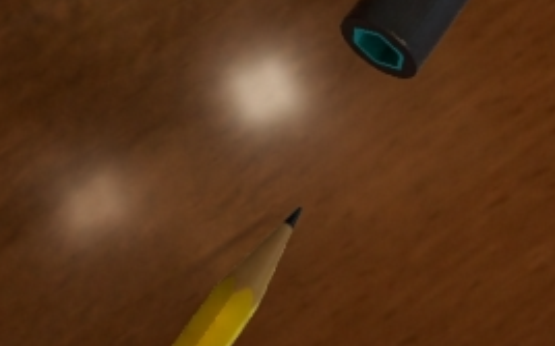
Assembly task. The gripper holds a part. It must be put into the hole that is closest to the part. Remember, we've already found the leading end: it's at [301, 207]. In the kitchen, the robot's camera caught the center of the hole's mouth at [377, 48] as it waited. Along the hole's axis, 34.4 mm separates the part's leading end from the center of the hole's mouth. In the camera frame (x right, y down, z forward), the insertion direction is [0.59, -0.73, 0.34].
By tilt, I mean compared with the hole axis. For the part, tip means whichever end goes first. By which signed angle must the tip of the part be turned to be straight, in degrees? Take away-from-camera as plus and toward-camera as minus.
-10°

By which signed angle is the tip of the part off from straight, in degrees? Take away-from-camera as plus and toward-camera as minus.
+10°

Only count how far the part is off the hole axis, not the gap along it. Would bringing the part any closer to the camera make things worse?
Yes

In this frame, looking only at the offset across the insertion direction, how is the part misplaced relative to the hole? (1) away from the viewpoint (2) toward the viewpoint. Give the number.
2
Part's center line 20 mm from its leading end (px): [234, 300]
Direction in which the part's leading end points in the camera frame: [0.57, -0.65, 0.50]
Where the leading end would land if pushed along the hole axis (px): [406, 60]
